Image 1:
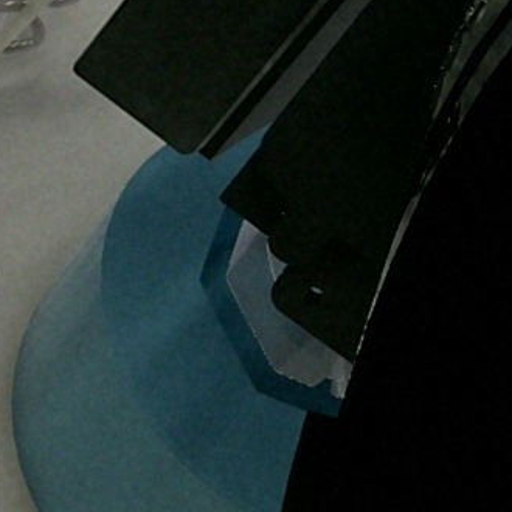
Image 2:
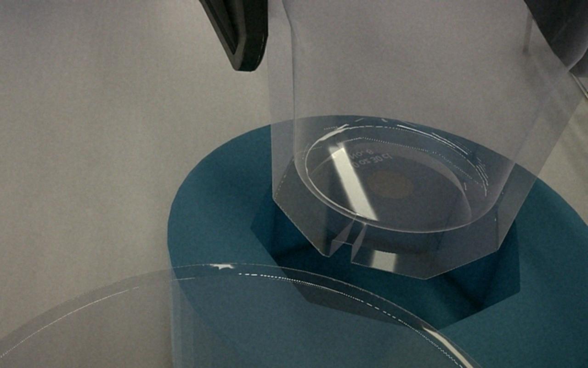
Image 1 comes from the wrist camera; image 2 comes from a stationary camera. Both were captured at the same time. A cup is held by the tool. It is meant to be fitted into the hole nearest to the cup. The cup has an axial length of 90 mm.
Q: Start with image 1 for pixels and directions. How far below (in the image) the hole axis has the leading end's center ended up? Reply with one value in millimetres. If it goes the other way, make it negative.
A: 0.5

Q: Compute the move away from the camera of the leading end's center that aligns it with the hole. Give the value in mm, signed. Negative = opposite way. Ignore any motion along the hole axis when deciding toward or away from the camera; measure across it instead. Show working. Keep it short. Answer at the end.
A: Image 1: leading end at (338, 285), hole at (332, 288)
Image 2: leading end at (387, 198), hole at (387, 224)
Let g be the gap along the axis, d the offset away from image 1's camera, and s the offset downward in image 1
s ≈ 0.5 mm
In image 1 it looks 1.7 mm out along the axis: 0.73 g + 0.69 d = 1.7
In image 2 it looks 7.1 mm out along the axis: 0.78 g - 0.6 d - 0.18 s = 7.1
Solving: g = 6.1 mm, d = -4.0 mm
Answer: 4.0

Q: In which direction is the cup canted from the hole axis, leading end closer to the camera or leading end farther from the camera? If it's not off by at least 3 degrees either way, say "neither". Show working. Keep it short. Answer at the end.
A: Leading end at (338, 285)
10 mm back along its center line: (359, 265)
If it were straight, that would be at (360, 265)
The difference has a component of 0.4 px closer to the camera
At about 2.56 px/mm, that's 0.4 / 2.56 = 0.2 mm
Its back end leans asin(0.2 / 10) = 1° that way, so its leading end points farther from the camera
Answer: neither

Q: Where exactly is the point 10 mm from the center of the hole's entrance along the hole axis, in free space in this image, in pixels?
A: (353, 269)

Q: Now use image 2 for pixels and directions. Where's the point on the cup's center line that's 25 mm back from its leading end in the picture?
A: (405, 121)

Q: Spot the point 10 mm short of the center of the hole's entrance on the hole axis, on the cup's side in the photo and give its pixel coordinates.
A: (394, 196)

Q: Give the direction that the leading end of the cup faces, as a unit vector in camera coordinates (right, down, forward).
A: [-0.10, 0.81, 0.58]

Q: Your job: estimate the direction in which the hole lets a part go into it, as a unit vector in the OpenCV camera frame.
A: [-0.09, 0.80, 0.59]

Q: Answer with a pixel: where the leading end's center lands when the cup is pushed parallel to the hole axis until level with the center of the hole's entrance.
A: (384, 214)

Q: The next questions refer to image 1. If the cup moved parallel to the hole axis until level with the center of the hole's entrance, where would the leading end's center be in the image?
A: (326, 297)

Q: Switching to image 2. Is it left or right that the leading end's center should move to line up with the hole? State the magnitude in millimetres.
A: 1.6 mm right

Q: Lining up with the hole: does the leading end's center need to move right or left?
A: right
